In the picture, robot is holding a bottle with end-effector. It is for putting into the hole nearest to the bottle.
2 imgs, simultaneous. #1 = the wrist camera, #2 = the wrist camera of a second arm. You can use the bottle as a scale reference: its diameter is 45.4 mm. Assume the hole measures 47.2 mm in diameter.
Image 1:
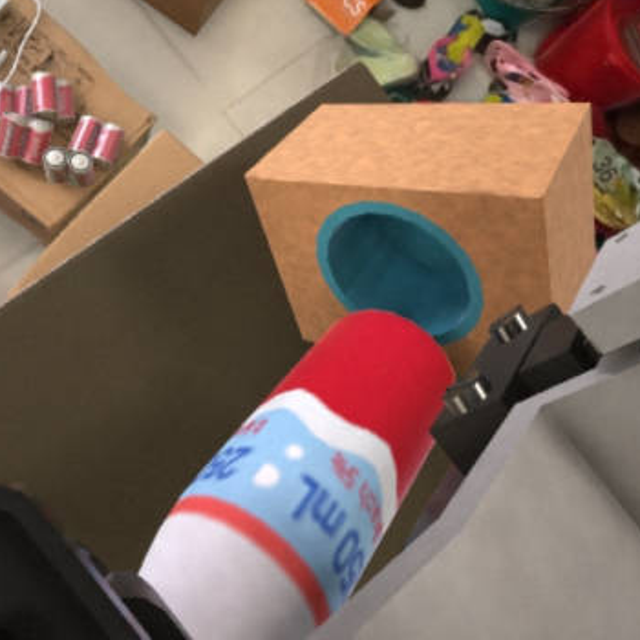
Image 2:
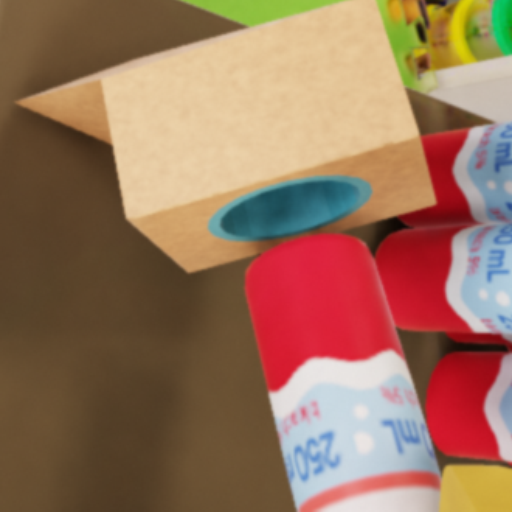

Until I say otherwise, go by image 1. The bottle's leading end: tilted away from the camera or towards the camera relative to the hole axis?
Away

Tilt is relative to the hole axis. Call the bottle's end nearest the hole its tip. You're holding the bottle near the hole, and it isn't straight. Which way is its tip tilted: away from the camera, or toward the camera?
away

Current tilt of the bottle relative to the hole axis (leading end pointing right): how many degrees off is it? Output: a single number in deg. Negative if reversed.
4

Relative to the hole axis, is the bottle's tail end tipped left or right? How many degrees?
4° left
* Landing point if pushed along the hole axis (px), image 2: (298,235)
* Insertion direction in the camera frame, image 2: [-0.18, -0.87, 0.46]
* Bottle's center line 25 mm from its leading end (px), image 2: (323,327)
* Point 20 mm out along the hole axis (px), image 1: (365,321)
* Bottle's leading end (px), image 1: (392,365)
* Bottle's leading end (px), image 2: (305,261)
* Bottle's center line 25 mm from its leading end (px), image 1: (356,415)
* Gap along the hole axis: 9.7 mm
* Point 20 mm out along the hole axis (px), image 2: (304,267)

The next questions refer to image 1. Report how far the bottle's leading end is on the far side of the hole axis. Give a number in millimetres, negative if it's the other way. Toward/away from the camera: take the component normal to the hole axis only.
25.2

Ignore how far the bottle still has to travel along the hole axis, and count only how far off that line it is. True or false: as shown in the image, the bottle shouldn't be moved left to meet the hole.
False

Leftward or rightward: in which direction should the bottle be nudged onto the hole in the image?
Leftward
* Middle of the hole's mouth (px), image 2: (289,210)
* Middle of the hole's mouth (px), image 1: (395,278)
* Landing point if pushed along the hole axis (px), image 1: (404,344)

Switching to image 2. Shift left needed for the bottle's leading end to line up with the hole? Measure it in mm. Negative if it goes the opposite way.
0.8

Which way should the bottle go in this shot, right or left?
It should go left.
